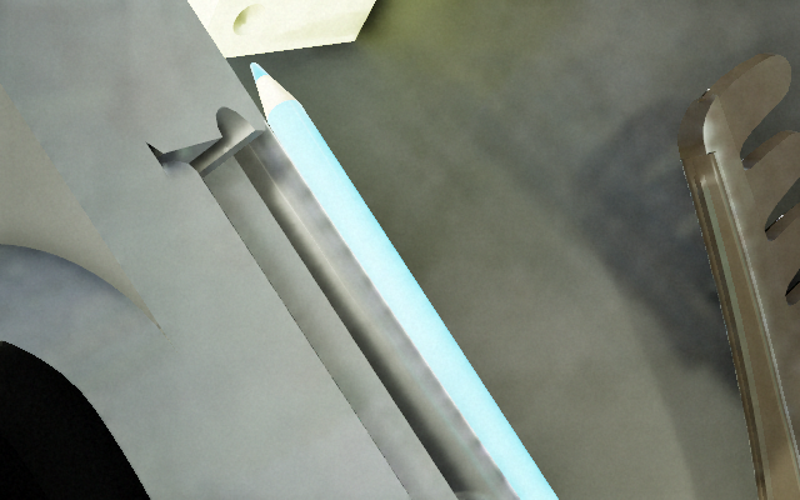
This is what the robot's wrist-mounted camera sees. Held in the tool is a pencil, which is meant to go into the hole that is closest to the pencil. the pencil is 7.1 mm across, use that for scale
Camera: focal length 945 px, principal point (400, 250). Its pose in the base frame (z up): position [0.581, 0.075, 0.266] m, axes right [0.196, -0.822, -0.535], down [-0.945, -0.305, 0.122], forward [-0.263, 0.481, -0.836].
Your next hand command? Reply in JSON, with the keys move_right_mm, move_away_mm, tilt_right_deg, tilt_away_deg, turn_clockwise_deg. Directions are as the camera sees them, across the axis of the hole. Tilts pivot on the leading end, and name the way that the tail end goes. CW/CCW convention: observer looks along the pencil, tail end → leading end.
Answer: {"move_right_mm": 5.3, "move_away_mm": -3.0, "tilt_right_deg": 7, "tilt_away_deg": 11, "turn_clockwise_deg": 0}
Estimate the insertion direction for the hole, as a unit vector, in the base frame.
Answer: [0.47, 0.88, 0.00]
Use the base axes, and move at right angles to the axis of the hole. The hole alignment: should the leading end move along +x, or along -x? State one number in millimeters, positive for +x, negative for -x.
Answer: 5.4
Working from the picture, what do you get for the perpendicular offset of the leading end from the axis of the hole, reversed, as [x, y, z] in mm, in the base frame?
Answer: [5.4, -2.9, 0.3]
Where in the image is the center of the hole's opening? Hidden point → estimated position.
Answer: (249, 19)
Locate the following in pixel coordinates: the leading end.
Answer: (252, 63)
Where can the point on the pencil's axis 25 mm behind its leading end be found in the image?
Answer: (308, 152)
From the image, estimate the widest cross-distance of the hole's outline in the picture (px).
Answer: 40
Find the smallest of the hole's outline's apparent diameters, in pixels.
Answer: 23
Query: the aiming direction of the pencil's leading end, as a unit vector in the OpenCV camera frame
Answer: [-0.49, -0.74, 0.46]
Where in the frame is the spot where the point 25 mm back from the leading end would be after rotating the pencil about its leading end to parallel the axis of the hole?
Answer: (330, 150)
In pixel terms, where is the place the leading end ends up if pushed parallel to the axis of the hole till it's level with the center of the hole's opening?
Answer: (235, 44)
